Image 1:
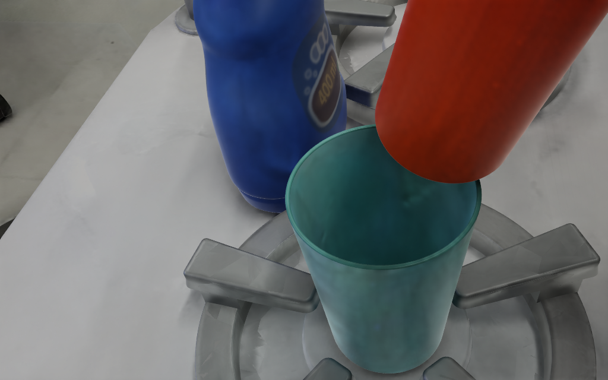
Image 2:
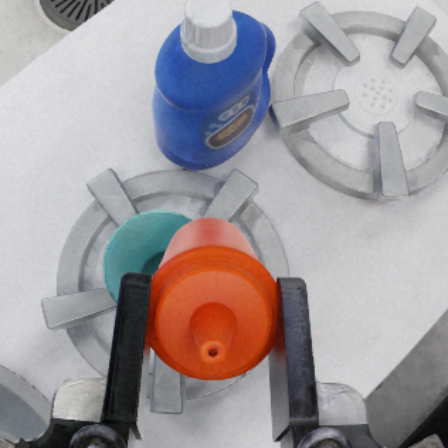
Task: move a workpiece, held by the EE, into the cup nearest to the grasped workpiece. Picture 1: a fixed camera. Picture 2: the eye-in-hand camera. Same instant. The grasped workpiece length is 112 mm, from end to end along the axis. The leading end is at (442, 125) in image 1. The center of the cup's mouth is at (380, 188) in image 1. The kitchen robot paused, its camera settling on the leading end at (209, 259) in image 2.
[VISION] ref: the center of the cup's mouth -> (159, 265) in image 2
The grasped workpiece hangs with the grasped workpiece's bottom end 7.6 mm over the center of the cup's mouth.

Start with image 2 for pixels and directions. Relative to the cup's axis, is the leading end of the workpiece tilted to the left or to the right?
left
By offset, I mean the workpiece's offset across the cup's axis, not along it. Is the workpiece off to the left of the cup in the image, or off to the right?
It's off to the right.
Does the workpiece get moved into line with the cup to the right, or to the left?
left
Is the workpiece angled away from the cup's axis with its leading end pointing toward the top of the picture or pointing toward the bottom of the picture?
up
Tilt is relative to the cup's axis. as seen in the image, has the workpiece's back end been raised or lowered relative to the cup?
it's been lowered.
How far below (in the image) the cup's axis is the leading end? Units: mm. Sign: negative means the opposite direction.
-1
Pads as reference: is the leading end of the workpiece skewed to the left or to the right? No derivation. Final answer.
right
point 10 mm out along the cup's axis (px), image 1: (379, 160)
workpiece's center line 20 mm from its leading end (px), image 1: (467, 74)
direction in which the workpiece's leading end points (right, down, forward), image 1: [-0.07, 0.47, 0.88]
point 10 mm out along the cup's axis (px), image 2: (156, 261)
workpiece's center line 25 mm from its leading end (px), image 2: (209, 271)
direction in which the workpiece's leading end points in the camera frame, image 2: [-0.02, 0.05, 1.00]
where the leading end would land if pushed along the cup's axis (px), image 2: (209, 262)
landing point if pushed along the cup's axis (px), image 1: (441, 146)
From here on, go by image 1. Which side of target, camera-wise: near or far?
Far.
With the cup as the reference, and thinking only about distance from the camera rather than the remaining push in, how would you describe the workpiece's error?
Further from the camera than the target
